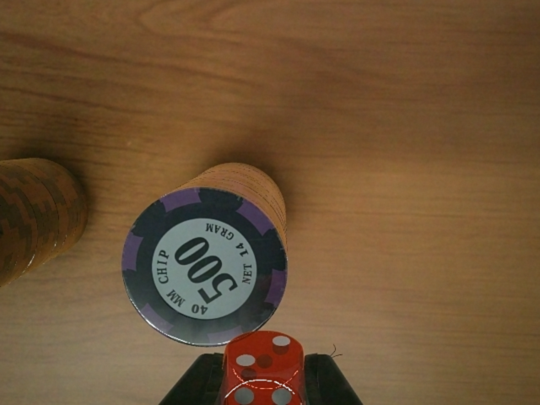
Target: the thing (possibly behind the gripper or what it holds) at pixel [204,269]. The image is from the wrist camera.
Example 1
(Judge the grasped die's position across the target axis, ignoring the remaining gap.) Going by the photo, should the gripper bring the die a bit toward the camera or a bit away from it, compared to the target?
A bit toward the camera, 13 mm.
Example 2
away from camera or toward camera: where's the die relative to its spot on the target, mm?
away from camera, 13 mm
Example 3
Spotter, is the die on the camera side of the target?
No
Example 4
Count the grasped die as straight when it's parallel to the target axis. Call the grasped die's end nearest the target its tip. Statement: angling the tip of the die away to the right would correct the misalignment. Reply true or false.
true
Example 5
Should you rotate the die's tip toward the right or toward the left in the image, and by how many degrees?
Toward the right, 2°
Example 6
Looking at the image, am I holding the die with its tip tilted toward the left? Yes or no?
Yes
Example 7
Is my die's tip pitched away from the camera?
No.
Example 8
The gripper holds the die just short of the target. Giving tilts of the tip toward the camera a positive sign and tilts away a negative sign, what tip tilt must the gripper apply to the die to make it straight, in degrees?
-5°
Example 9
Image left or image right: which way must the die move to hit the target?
Image left
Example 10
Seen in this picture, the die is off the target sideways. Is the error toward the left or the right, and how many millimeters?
Toward the right, 18 mm
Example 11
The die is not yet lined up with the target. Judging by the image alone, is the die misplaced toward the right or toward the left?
Toward the right
